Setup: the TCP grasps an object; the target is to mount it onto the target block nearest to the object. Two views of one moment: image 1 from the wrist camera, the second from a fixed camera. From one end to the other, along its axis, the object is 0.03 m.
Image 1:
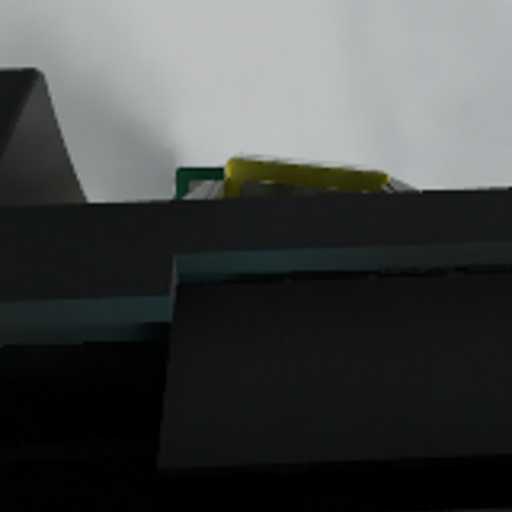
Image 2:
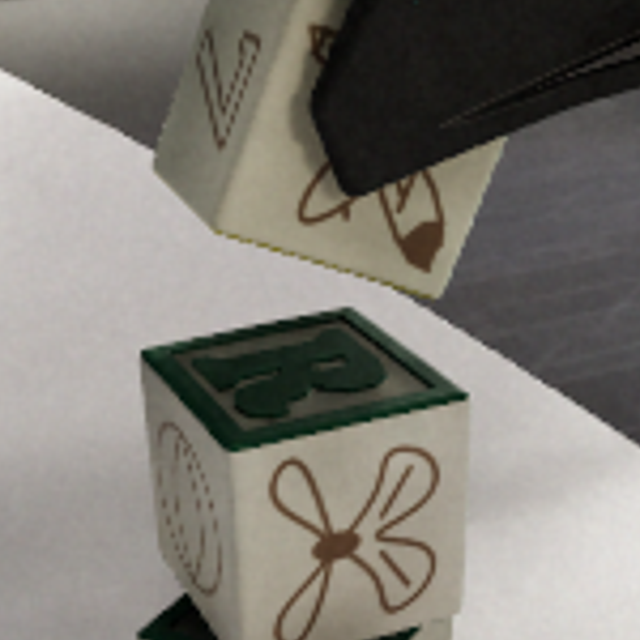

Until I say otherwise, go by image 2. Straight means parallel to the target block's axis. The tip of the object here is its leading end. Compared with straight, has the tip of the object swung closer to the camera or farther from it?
closer

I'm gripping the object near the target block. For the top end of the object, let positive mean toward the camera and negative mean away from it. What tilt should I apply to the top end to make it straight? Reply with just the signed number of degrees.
8.7

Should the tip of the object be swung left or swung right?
It should be swung right.

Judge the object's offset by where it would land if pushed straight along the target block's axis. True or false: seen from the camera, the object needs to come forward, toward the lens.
True

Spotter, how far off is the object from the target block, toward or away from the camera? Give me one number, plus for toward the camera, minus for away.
-13.6 mm
